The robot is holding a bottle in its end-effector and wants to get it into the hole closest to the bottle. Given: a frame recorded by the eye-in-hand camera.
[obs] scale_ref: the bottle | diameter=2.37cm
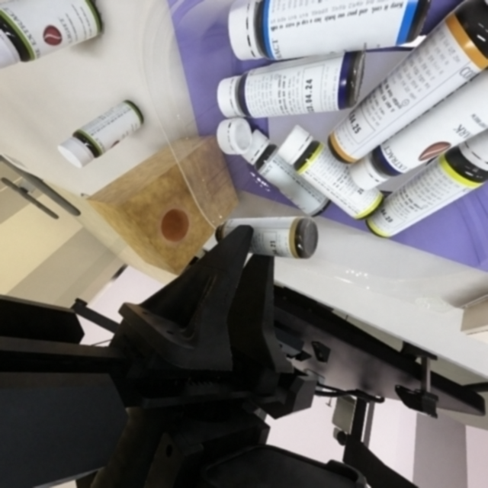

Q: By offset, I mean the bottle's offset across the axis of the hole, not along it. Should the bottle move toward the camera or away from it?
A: toward
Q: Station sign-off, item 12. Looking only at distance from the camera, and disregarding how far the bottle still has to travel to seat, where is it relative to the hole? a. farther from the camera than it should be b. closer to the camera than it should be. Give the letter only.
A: a
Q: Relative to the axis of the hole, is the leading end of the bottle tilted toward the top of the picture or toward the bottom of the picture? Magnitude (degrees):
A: 7° down
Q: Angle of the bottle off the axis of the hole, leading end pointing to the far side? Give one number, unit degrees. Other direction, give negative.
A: +11
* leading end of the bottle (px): (222, 234)
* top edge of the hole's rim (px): (179, 209)
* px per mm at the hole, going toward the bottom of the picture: 1.3
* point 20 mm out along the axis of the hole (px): (193, 229)
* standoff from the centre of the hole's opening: 35.5 mm
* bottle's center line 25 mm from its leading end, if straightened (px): (250, 240)
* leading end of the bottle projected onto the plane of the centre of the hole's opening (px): (190, 227)
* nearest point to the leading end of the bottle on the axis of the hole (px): (209, 233)
